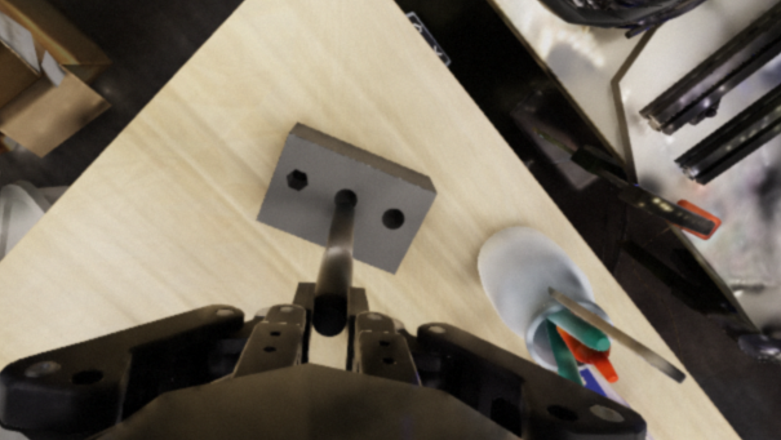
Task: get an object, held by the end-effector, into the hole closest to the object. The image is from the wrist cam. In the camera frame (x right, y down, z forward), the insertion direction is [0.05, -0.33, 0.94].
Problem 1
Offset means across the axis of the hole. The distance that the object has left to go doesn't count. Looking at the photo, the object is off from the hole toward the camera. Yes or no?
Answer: No

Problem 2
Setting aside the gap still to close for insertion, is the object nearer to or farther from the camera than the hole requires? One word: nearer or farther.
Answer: farther

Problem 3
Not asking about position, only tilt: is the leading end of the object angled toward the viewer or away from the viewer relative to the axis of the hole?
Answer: Away

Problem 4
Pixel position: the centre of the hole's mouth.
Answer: (345, 199)

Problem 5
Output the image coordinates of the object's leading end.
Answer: (344, 211)

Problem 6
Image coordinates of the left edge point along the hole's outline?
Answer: (334, 198)

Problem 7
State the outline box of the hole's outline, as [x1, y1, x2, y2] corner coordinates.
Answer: [334, 188, 357, 210]

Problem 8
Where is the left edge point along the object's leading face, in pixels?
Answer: (333, 210)

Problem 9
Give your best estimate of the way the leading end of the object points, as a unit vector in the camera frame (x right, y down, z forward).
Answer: [0.04, -0.25, 0.97]

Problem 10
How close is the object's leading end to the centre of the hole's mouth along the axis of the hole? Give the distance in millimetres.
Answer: Hard to tell at this size: probably 0 to 16 mm. A closer look would settle it.

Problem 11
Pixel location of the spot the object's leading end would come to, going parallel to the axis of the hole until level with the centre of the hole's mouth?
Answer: (344, 209)

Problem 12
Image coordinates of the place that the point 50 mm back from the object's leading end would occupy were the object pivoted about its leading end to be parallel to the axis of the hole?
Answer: (340, 244)

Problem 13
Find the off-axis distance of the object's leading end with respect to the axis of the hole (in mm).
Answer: 7 mm
